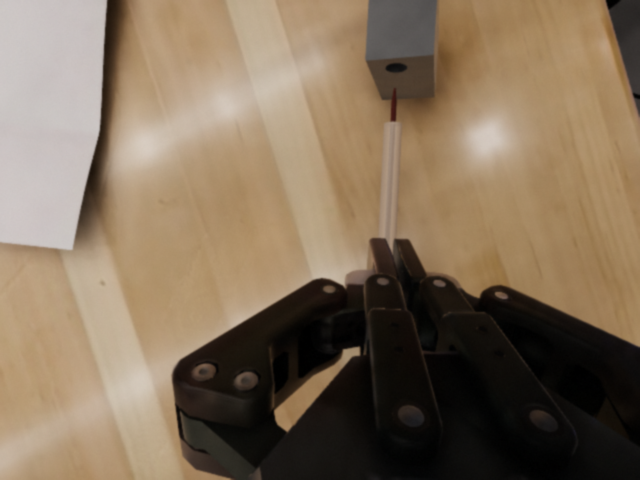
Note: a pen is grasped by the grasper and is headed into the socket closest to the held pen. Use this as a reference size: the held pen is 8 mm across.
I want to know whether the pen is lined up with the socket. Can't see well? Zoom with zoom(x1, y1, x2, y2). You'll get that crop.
zoom(320, 20, 440, 140)
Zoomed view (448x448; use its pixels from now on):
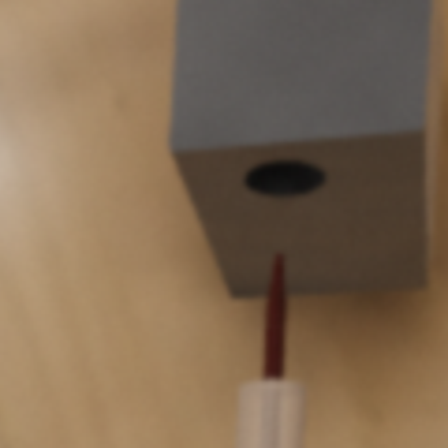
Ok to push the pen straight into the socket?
No. Move the pen 1.6 mm away from the viewer. Then guide it straight in.
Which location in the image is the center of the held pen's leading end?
(279, 254)
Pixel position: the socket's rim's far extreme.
(283, 196)
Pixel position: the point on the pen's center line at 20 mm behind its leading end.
(270, 422)
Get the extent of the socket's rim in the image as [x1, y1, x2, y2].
[244, 161, 325, 196]
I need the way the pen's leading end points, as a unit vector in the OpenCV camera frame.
[0.05, -1.00, -0.02]
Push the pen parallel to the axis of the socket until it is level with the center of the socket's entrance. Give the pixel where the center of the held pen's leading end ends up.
(284, 173)
